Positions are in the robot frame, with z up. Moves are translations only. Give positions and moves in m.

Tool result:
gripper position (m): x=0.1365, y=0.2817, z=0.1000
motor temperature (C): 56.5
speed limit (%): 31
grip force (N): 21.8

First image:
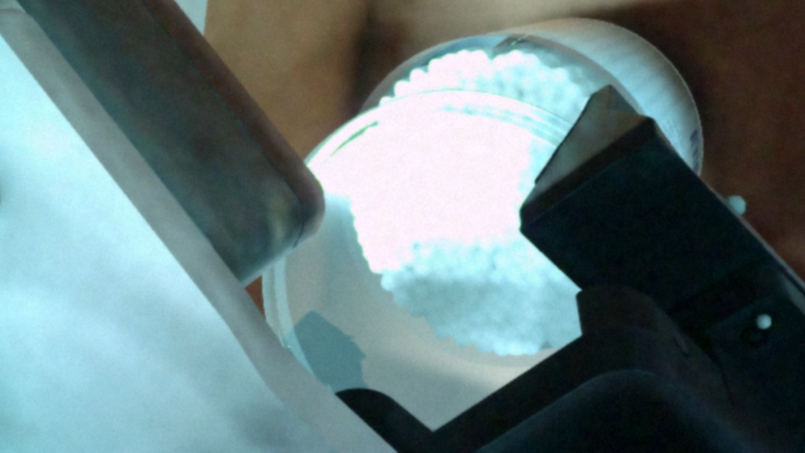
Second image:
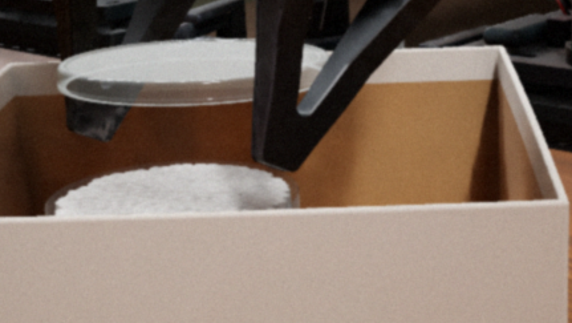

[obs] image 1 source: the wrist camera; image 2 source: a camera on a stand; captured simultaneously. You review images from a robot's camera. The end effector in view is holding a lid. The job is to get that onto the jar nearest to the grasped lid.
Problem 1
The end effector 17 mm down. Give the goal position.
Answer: x=0.1365, y=0.2817, z=0.0830
